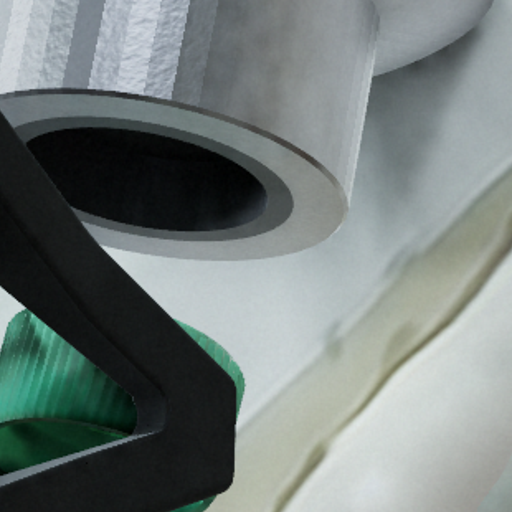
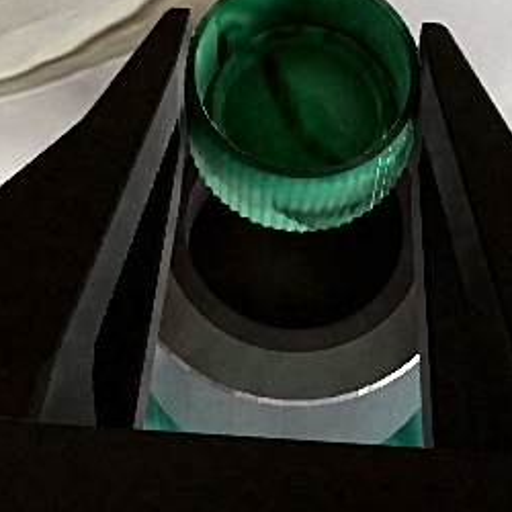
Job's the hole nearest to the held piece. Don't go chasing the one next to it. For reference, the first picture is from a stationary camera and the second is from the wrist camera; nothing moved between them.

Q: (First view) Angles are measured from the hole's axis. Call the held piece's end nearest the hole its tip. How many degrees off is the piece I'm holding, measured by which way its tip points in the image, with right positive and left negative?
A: 4°
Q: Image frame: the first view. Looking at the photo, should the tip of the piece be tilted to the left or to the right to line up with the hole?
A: To the left.
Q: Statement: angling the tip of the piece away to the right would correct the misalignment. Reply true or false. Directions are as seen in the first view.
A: false
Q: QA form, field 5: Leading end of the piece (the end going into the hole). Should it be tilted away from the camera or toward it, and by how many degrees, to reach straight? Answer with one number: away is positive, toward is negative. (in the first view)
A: -3°
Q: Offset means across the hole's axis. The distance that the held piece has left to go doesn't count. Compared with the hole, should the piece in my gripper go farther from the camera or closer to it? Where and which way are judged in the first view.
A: It should go closer to the camera.
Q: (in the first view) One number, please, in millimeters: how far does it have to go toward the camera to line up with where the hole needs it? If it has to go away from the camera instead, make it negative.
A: +1.8 mm
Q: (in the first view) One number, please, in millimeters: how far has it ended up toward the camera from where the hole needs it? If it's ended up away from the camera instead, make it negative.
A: -1.8 mm
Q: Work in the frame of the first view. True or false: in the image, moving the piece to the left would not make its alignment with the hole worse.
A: True
